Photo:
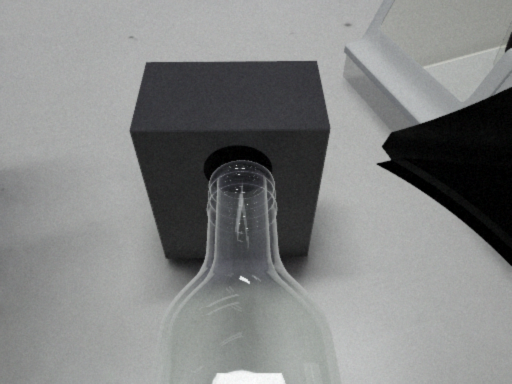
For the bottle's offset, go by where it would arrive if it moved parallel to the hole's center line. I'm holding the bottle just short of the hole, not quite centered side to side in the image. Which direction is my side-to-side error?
Rightward.

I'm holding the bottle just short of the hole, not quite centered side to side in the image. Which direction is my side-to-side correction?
Leftward.

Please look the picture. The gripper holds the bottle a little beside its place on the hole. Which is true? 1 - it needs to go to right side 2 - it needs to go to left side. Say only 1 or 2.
2

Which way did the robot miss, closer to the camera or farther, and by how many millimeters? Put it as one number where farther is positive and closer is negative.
+4.6 mm

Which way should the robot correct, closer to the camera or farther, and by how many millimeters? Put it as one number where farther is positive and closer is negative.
-4.6 mm
